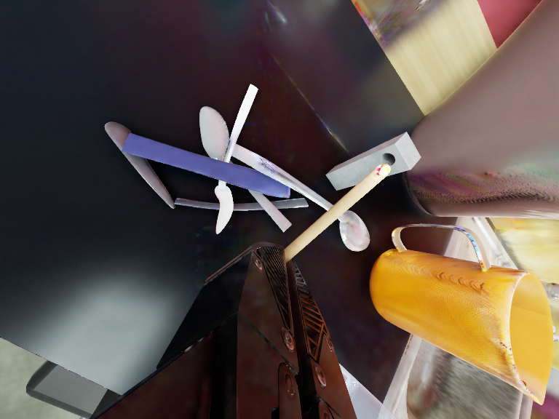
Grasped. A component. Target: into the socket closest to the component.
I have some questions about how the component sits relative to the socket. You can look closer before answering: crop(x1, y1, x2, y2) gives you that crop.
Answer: crop(330, 130, 430, 230)
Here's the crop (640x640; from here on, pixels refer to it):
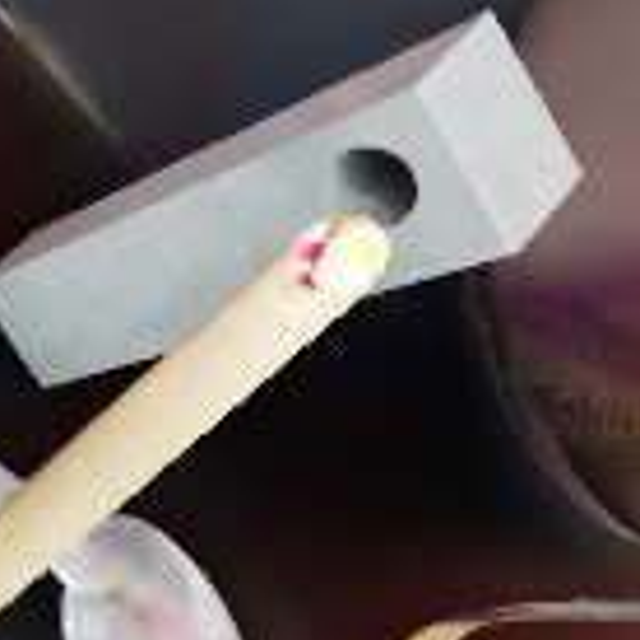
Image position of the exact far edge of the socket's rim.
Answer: (340, 219)
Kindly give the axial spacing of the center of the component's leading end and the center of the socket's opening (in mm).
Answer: 5.8 mm
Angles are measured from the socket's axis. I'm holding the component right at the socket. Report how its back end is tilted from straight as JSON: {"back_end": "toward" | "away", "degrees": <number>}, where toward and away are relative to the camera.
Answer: {"back_end": "away", "degrees": 11}
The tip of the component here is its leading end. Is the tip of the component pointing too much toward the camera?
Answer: Yes
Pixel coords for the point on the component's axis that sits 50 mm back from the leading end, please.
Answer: (55, 509)
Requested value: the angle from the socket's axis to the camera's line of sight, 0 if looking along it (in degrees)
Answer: 38°
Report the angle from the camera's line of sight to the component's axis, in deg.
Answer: 50°
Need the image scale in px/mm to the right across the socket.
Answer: 8.9
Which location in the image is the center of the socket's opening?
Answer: (368, 188)
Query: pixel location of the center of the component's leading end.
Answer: (368, 232)
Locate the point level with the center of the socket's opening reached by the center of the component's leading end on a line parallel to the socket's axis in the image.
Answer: (393, 205)
